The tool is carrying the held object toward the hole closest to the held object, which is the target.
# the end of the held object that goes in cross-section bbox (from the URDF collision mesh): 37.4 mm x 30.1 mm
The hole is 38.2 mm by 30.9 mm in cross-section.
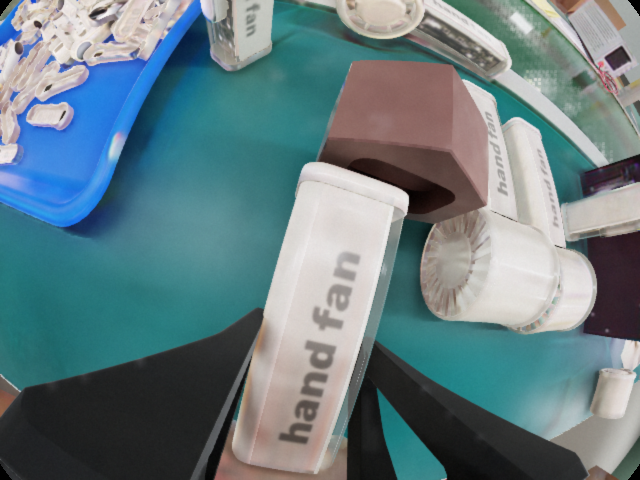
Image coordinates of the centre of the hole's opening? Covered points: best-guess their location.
x=395, y=190
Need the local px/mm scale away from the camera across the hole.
1.2
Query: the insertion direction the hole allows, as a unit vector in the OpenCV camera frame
[0.26, -0.95, 0.18]
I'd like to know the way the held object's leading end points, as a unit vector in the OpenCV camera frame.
[0.26, -0.95, 0.16]
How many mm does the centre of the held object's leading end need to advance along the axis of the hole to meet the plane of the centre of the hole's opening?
2.3 mm
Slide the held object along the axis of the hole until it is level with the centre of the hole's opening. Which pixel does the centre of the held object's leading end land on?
x=353, y=183
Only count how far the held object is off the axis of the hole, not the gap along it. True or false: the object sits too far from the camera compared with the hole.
True
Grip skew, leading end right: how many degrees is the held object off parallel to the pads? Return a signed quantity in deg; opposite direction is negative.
-1.5
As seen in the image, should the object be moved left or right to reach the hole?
Right
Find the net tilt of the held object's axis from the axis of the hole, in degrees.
1.0°
